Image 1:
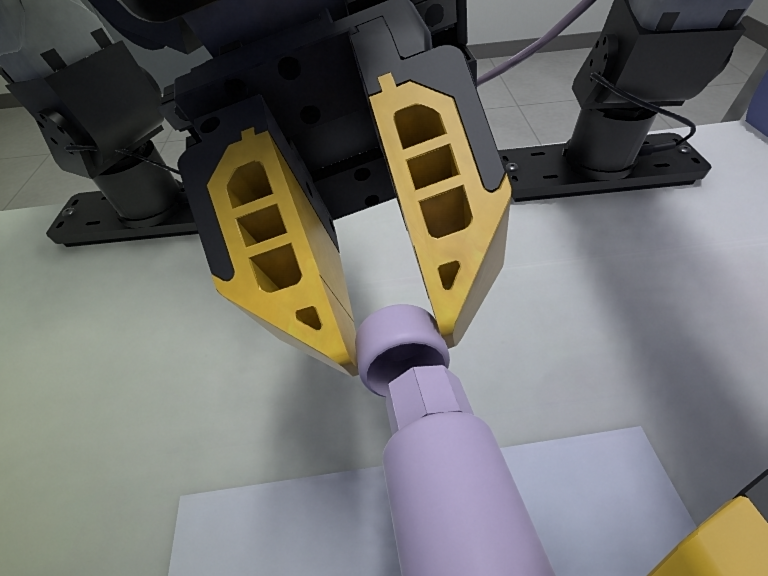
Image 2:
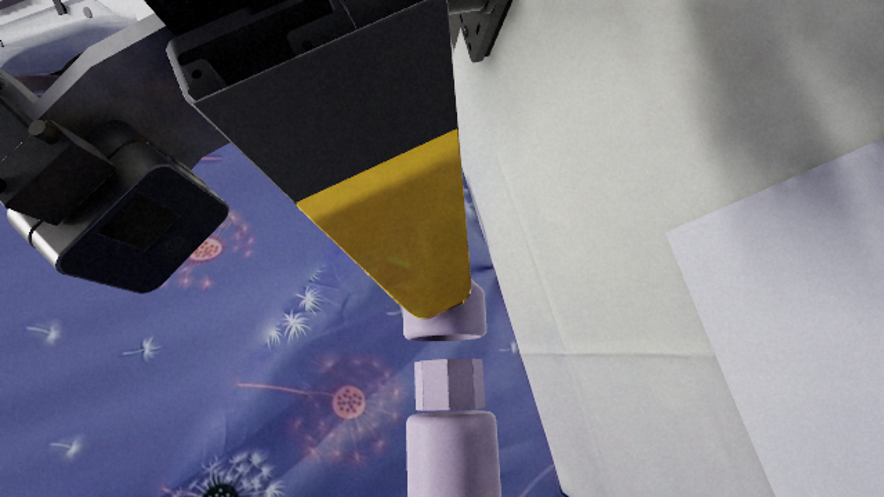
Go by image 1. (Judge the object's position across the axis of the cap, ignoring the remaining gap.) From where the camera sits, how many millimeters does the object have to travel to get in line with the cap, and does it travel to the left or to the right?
2 mm, to the left
